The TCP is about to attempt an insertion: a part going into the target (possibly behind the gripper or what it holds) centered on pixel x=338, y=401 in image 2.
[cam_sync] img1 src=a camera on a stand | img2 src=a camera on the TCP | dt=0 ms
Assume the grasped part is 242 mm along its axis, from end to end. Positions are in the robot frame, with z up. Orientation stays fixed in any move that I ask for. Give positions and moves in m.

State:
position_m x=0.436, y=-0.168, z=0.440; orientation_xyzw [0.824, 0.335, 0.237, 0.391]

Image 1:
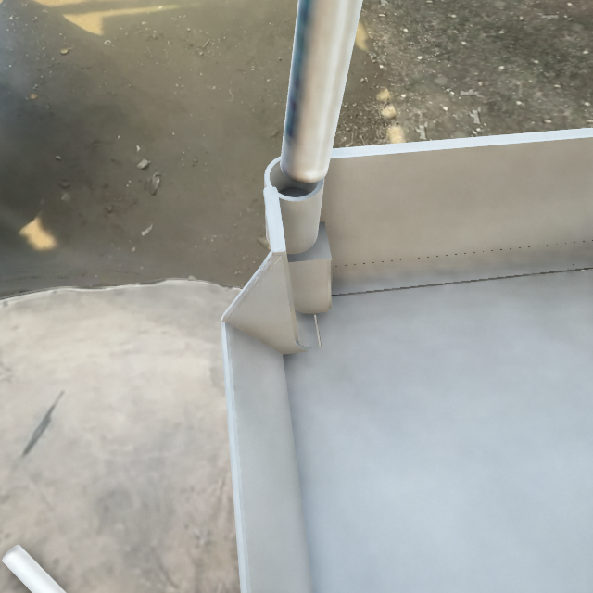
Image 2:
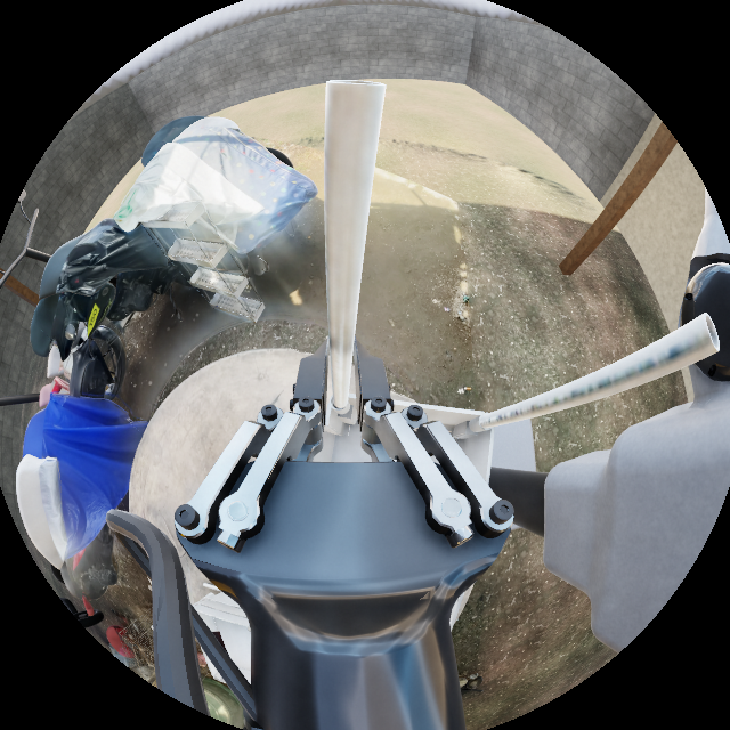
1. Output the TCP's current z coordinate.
0.440

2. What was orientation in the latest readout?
[0.824, 0.335, 0.237, 0.391]
